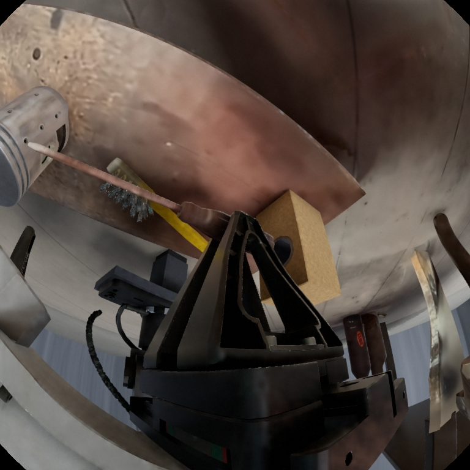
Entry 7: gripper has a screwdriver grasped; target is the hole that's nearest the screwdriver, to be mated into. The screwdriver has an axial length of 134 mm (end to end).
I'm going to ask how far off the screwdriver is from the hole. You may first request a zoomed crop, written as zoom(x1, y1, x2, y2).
zoom(170, 150, 330, 310)
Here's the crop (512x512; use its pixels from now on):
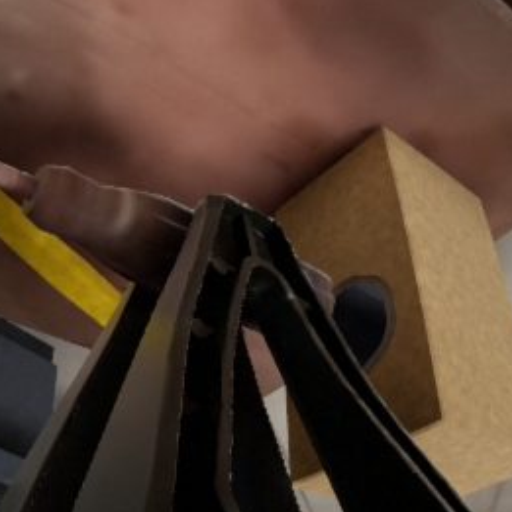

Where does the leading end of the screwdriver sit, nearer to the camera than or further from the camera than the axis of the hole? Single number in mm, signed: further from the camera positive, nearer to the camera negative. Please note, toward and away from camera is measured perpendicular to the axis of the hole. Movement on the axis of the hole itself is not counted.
-6.2

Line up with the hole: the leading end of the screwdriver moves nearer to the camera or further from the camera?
Further

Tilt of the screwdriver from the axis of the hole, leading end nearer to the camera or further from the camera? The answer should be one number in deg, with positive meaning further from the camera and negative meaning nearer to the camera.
1.3
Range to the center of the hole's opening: 13.9 cm
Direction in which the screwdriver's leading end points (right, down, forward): [0.80, 0.34, 0.50]
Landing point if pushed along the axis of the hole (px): (369, 337)
